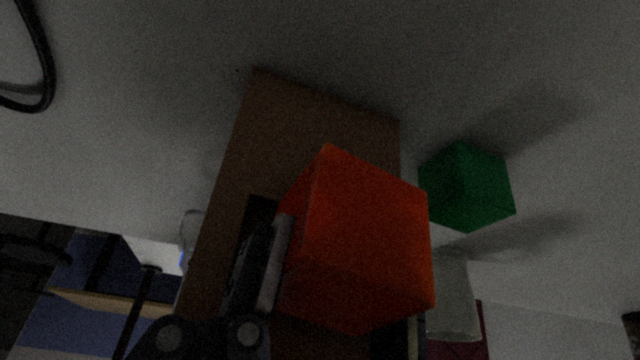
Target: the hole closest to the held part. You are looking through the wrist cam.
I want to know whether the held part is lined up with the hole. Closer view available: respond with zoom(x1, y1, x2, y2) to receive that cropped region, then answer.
zoom(130, 100, 390, 360)
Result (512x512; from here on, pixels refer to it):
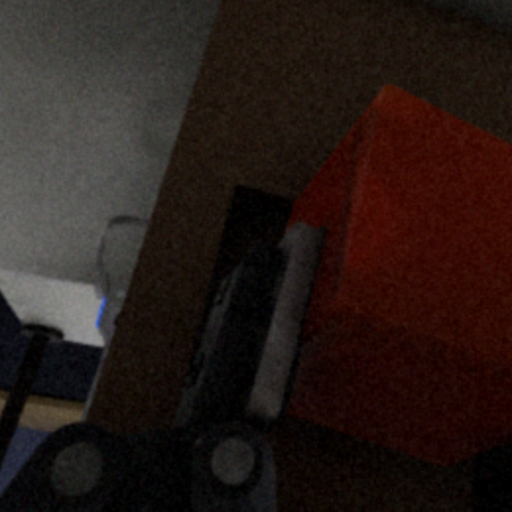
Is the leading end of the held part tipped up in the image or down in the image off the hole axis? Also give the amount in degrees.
down, 6.6°
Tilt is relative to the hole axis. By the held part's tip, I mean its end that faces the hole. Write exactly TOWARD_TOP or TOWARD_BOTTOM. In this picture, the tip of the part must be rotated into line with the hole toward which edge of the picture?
TOWARD_TOP
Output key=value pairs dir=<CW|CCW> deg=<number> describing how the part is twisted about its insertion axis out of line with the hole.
dir=CW deg=6.0
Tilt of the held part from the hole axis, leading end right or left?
left
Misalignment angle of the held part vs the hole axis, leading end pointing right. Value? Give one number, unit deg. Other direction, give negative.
-6.4
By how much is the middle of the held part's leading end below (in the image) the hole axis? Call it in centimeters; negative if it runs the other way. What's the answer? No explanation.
+0.95
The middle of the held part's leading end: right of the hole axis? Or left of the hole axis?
right
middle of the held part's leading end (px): x=364, y=326
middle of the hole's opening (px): x=313, y=301
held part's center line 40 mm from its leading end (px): x=459, y=252
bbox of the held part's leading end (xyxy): [235, 201, 459, 468]
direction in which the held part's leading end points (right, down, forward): [-0.46, 0.53, 0.71]
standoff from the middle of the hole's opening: 1.54 cm
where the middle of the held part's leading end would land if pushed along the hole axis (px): x=343, y=341
